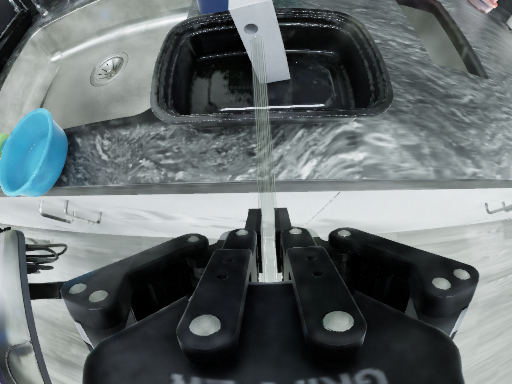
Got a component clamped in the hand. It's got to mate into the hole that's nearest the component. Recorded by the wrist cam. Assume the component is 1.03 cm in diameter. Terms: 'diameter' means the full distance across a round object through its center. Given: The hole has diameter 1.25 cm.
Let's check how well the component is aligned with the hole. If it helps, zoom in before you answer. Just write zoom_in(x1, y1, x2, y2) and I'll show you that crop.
zoom_in(180, 0, 280, 100)
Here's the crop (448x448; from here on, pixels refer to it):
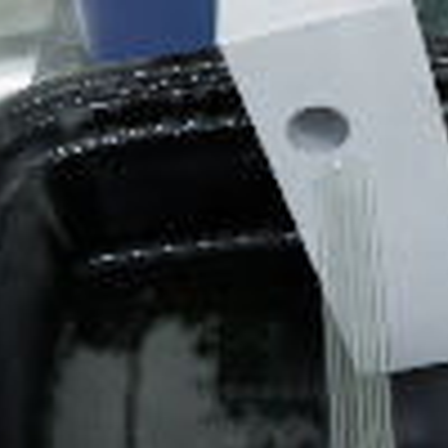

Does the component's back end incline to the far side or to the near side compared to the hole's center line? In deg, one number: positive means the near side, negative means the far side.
1

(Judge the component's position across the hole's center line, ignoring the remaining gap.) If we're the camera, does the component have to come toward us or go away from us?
toward us

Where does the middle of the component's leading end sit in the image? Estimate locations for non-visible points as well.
(343, 177)

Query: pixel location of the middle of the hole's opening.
(317, 130)

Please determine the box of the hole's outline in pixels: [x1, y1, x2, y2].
[284, 105, 350, 154]

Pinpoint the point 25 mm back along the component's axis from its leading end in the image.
(349, 263)

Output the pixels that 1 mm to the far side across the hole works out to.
3.9

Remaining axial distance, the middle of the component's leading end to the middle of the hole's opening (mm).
13.5 mm

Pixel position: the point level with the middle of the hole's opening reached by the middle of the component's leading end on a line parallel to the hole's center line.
(339, 136)

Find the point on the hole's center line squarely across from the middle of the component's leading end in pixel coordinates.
(320, 171)

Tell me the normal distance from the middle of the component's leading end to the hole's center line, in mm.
4.5 mm
